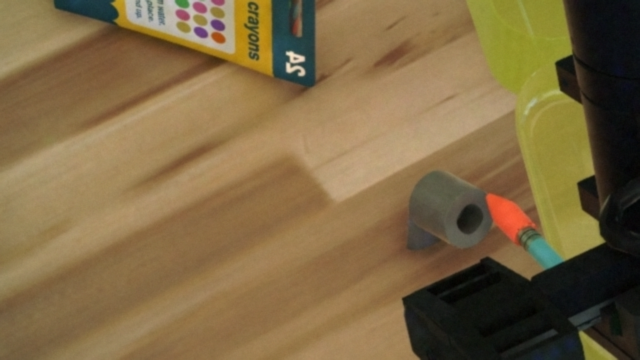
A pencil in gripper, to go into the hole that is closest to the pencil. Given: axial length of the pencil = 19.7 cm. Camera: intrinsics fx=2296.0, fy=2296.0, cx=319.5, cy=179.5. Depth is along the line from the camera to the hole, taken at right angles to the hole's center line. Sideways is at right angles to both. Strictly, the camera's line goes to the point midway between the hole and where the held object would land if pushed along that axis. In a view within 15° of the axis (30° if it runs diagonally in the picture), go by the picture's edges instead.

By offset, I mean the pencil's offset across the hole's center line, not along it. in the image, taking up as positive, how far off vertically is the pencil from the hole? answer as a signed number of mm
+10.0 mm
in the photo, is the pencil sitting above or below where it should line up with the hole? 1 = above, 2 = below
1
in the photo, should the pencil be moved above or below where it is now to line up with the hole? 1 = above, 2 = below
2
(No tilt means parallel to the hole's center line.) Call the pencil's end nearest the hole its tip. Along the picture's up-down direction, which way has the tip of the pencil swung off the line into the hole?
Upward
